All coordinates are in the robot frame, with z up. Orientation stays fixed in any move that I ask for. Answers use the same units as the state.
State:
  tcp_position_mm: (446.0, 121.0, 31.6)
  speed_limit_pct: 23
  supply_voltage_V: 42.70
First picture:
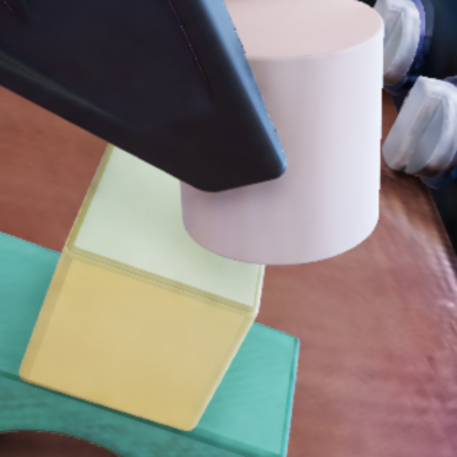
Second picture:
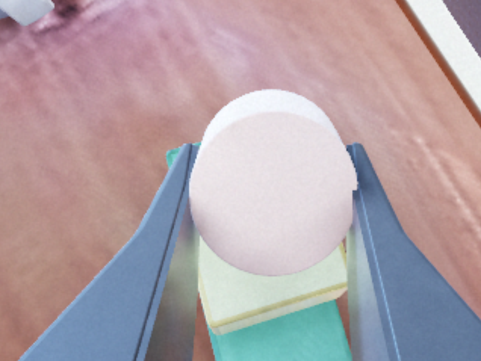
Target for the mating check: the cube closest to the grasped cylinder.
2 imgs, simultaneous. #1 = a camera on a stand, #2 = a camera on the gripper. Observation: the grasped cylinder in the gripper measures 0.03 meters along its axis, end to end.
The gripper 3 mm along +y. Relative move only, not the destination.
(0.0, 3.0, 0.0)
